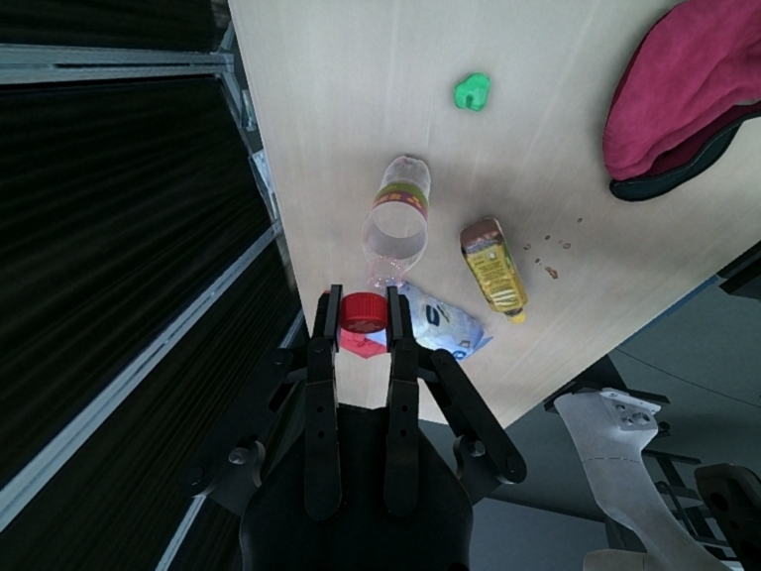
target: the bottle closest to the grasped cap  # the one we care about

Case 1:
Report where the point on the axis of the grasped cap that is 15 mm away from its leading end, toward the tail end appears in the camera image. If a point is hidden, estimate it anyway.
[363, 325]

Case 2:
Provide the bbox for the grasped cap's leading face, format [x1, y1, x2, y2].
[340, 291, 387, 312]

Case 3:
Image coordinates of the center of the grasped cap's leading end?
[364, 302]

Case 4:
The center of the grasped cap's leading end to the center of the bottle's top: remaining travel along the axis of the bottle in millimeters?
24.0 mm

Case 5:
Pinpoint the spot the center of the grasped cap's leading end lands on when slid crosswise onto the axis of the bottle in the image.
[377, 312]

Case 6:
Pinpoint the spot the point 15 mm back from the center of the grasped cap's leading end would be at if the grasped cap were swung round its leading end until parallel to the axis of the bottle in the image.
[358, 321]

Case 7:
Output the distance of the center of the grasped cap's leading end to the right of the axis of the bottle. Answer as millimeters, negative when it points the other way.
-9.6

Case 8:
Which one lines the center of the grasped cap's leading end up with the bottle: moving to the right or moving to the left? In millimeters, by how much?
right, 9.6 mm

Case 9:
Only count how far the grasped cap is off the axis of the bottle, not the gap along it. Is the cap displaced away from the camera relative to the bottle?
No

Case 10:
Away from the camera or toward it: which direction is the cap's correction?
Away from the camera.

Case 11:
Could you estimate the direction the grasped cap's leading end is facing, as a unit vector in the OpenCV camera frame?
[-0.02, -0.87, 0.49]

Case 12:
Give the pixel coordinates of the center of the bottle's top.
[382, 287]

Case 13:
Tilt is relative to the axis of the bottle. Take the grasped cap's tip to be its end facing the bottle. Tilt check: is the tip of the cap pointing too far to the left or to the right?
left

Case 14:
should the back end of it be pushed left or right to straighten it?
left

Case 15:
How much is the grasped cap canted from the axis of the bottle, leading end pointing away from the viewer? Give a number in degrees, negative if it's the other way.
-15

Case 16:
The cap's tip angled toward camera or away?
toward

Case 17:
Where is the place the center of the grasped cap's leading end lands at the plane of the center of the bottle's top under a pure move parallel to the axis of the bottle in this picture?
[371, 278]
